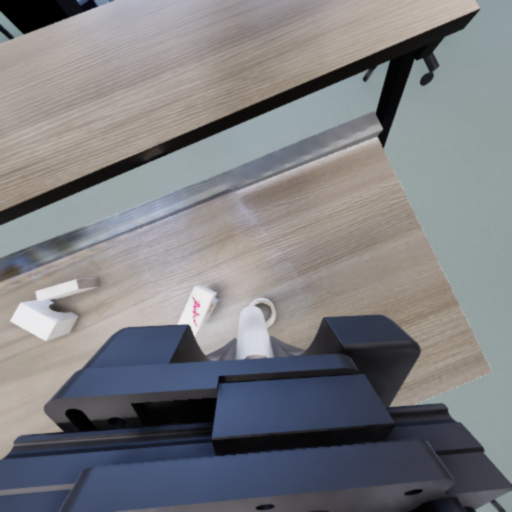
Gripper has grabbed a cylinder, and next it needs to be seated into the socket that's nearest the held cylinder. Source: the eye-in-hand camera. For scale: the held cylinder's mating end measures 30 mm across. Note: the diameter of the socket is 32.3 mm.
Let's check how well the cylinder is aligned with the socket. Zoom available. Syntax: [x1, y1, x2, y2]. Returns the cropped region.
[200, 230, 310, 340]
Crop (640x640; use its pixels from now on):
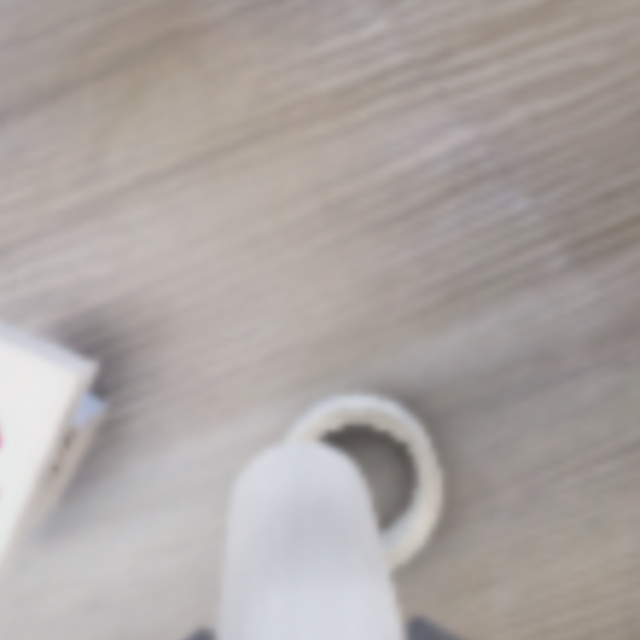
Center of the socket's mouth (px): (357, 490)
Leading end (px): (300, 509)
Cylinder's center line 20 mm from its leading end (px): (303, 554)
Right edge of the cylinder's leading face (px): (370, 508)
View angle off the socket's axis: 16°
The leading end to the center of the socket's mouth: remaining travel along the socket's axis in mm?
Hard to tell at this size: roughly 28 to 54 mm. A closer look would help.
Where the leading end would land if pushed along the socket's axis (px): (307, 464)
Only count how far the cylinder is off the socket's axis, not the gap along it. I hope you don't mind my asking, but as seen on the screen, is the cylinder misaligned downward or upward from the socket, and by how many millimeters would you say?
Upward, 6.2 mm
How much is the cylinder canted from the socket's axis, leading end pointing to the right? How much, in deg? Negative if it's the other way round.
-4
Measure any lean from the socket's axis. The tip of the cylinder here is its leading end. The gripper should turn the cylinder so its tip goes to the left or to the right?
So the tip goes to the right.
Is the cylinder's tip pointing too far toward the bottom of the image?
No
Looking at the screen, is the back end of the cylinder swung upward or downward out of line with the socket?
downward
